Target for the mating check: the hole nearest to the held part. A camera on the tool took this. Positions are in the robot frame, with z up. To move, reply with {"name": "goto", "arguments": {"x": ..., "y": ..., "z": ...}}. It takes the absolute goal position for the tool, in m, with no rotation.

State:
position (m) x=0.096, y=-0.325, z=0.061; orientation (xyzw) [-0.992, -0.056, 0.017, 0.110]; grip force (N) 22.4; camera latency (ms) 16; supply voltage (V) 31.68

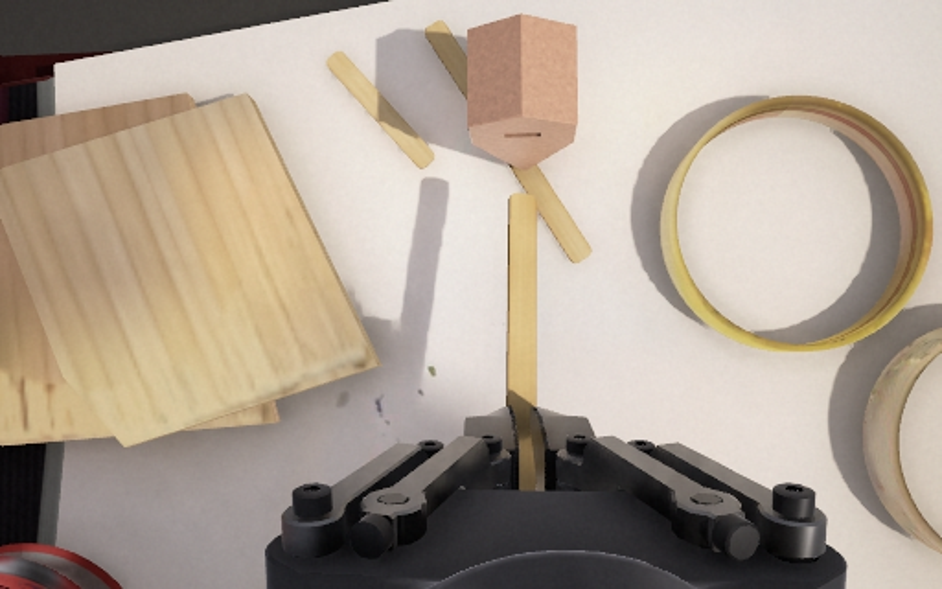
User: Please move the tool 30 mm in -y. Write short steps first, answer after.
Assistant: Now at x=0.096, y=-0.325, z=0.061
Move by x=0.000, y=-0.030, z=0.000
x: 0.096 + 0.000 = 0.096
y: -0.325 - 0.030 = -0.355
z: 0.061 + 0.000 = 0.061
So: {"name": "goto", "arguments": {"x": 0.096, "y": -0.355, "z": 0.061}}

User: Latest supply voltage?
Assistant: 31.68 V
